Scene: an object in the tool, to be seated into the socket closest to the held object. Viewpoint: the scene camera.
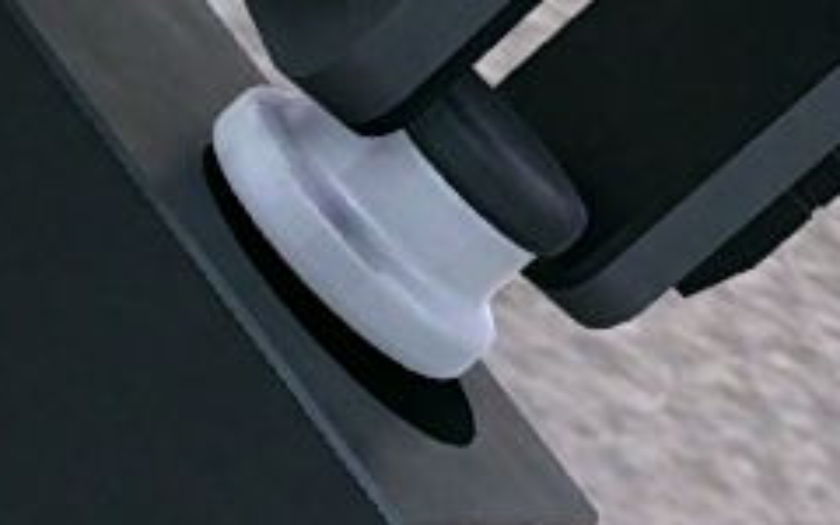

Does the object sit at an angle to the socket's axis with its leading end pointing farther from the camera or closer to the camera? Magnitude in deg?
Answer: 0°

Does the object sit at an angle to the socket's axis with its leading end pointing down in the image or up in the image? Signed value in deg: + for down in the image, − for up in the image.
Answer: 1

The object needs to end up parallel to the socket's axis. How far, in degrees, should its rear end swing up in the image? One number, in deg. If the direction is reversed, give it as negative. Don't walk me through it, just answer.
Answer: -1

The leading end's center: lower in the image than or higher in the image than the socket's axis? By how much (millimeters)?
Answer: higher, 2 mm

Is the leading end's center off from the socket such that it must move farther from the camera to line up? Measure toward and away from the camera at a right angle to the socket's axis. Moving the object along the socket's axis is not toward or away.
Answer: no

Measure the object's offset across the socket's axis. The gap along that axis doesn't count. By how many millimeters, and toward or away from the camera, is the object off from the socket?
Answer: 1 mm away from the camera.
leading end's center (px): (333, 254)
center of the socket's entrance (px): (343, 293)
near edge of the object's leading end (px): (298, 282)
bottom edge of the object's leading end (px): (452, 381)
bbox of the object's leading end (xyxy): [205, 123, 453, 386]
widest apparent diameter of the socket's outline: 396 px
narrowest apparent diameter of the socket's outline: 97 px
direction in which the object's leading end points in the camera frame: [-0.75, 0.65, 0.14]

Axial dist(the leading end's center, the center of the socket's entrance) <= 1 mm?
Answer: yes
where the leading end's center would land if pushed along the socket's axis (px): (322, 262)
